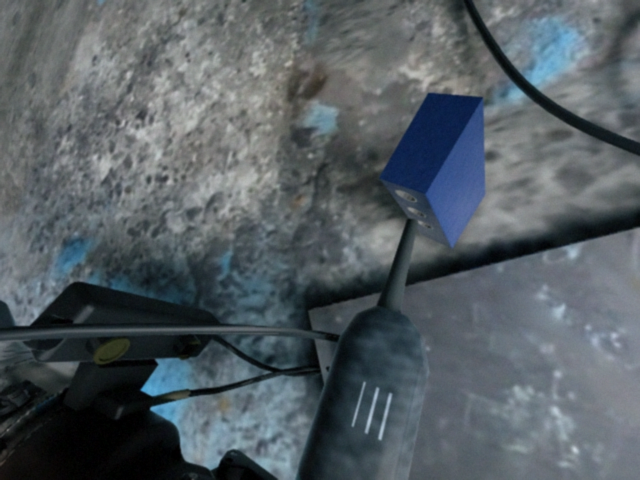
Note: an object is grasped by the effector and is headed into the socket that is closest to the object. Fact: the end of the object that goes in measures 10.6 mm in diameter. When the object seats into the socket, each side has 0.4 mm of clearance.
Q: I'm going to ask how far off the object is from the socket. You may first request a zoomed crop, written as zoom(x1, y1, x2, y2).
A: zoom(350, 190, 450, 290)
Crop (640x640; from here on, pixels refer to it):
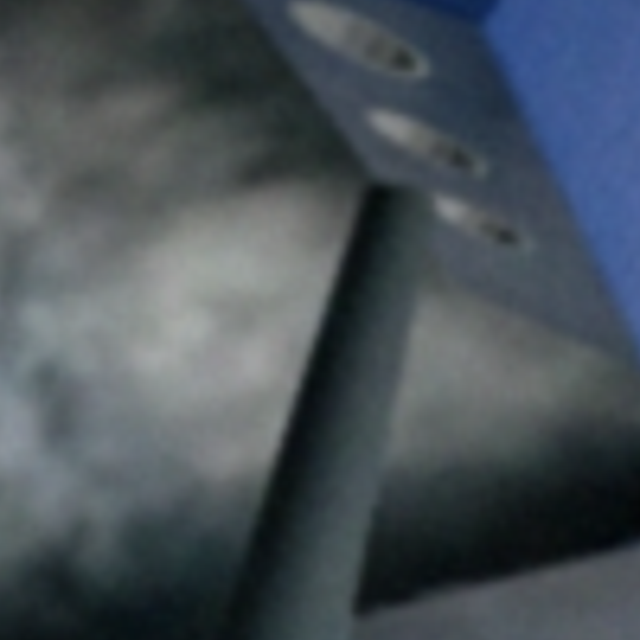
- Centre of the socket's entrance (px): [424, 142]
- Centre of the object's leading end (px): [399, 201]
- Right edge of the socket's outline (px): [477, 168]
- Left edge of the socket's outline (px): [373, 116]
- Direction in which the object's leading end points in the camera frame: [0.35, -0.88, 0.31]
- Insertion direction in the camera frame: [0.50, -0.86, -0.05]
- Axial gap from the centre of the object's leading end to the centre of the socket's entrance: 5.6 mm
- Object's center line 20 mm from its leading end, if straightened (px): [301, 367]
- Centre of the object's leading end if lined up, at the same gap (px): [396, 190]
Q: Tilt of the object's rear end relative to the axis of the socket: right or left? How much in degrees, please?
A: 13.3° right
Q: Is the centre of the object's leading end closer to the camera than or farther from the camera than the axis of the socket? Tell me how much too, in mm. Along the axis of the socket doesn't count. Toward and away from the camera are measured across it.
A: Hard to tell from this view: somewhere between 4.0 mm closer and 8.0 mm farther. I'd look again from closer, or from another side.
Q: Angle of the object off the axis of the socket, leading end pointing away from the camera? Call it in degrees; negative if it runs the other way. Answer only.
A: 18.4
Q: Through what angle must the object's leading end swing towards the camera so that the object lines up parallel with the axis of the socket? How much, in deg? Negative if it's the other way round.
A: 18.4
